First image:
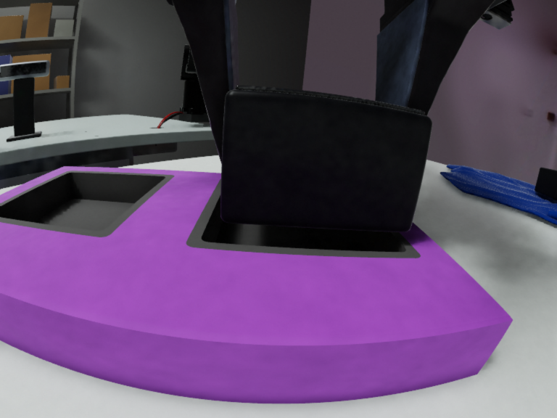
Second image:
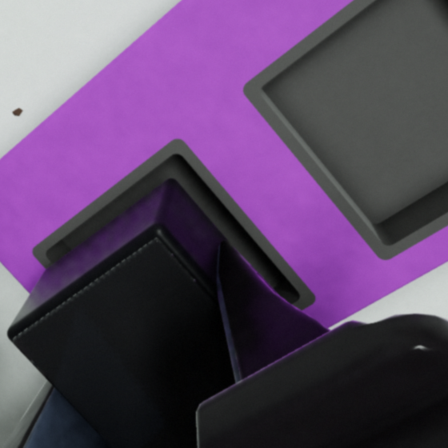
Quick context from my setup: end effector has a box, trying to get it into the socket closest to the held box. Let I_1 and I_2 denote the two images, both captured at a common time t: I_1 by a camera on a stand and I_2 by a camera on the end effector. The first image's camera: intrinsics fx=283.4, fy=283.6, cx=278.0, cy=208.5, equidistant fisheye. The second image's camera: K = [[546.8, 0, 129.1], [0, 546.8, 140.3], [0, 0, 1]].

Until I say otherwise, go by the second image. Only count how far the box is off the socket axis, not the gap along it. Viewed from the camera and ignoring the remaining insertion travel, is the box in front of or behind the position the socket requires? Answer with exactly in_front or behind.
behind
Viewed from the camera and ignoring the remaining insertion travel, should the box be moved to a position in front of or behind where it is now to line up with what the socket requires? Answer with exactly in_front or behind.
in_front
